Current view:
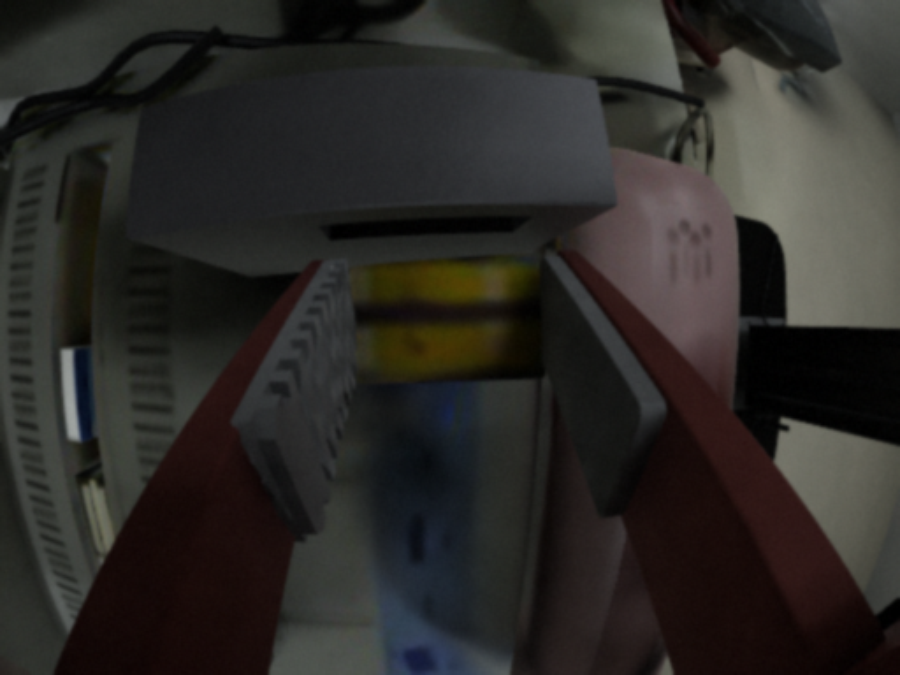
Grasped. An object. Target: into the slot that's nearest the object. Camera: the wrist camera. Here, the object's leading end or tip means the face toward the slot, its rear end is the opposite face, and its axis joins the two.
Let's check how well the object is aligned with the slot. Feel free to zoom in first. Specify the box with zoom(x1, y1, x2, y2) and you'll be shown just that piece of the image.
zoom(210, 80, 640, 510)
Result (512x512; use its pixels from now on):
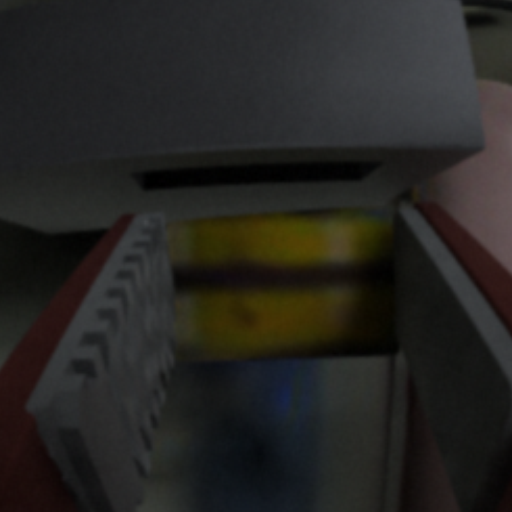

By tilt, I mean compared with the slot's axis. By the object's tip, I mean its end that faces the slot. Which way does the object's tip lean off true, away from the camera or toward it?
Toward

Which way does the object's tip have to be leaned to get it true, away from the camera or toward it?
Away

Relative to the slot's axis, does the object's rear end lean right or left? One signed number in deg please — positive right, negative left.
0

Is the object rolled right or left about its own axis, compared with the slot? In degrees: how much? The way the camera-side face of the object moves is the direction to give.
9° left

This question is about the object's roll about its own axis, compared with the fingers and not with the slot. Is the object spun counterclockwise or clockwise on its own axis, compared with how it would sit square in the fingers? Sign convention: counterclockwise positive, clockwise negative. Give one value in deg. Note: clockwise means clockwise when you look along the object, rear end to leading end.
+3

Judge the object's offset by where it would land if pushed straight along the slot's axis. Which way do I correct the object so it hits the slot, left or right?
left

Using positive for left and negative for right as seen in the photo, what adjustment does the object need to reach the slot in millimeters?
+3 mm

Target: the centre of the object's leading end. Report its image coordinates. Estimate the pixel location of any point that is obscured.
[279, 214]

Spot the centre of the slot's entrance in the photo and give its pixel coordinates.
[256, 174]

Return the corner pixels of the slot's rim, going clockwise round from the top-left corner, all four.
[128, 171], [385, 161], [360, 180], [143, 190]

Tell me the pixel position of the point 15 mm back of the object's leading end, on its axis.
[285, 309]

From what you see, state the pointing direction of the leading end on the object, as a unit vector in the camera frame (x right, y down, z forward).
[-0.07, -0.99, -0.09]

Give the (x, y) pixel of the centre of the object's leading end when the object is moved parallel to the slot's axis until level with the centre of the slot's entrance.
[276, 173]

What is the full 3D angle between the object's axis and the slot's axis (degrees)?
3
